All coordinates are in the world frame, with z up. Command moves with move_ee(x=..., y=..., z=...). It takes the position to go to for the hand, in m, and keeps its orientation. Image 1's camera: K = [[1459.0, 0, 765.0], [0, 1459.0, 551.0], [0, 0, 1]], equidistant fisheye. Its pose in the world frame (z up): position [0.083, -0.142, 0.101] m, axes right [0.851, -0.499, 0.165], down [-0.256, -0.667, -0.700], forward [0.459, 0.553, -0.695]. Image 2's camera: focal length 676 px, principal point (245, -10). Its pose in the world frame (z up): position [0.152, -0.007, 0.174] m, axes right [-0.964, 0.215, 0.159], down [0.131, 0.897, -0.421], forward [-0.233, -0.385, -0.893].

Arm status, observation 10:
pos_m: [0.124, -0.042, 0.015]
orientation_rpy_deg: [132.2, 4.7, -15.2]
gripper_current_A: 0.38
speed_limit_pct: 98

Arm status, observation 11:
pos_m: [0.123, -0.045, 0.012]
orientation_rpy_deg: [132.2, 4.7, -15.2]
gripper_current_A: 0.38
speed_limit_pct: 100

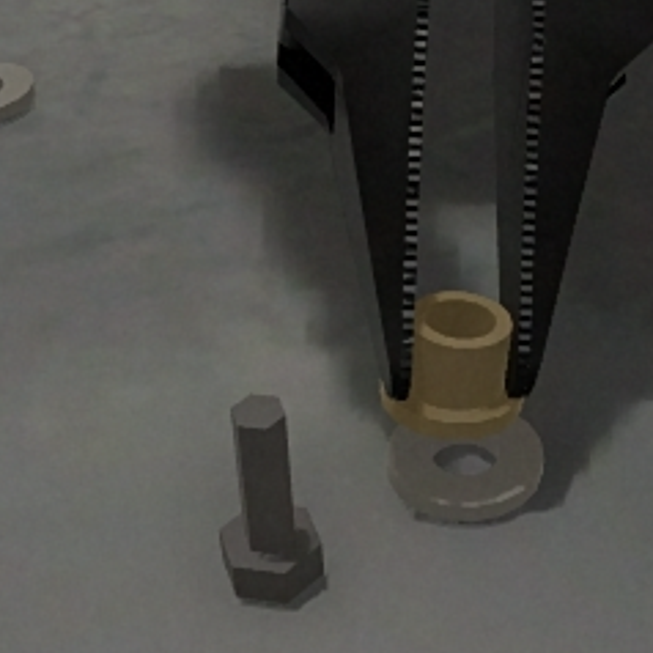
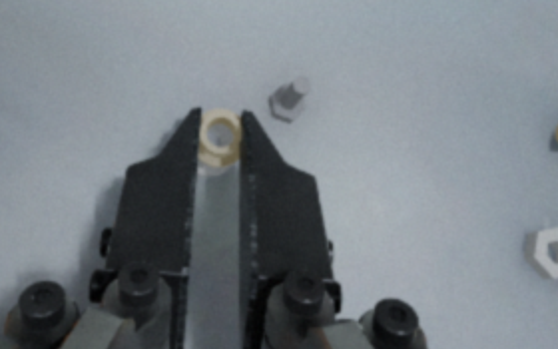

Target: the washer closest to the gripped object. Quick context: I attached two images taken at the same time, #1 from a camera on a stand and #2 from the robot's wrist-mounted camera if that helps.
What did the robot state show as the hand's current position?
[0.123, -0.045, 0.012]

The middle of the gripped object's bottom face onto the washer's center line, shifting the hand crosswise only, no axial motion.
move_ee(x=0.124, y=-0.046, z=0.012)

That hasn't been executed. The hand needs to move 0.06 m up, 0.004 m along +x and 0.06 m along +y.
move_ee(x=0.127, y=0.015, z=0.072)
